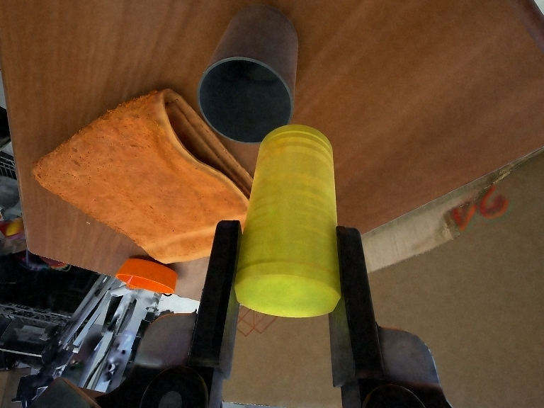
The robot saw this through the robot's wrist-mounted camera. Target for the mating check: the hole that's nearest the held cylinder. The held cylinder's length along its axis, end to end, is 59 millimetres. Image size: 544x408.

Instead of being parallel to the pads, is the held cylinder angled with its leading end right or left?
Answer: Right
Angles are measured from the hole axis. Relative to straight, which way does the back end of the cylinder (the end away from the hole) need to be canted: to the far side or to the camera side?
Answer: Far side
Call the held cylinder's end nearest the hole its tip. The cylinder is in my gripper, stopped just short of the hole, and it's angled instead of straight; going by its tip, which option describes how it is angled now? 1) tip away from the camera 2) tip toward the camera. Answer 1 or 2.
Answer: 1
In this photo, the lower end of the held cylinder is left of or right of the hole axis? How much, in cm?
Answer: Right, 2.46 cm
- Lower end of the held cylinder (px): x=295, y=155
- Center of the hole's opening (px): x=245, y=106
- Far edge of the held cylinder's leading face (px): x=288, y=180
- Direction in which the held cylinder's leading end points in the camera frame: [0.10, -0.77, 0.63]
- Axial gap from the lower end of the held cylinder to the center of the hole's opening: 2.54 cm
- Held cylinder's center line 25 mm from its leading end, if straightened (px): x=291, y=203
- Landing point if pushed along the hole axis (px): x=297, y=117
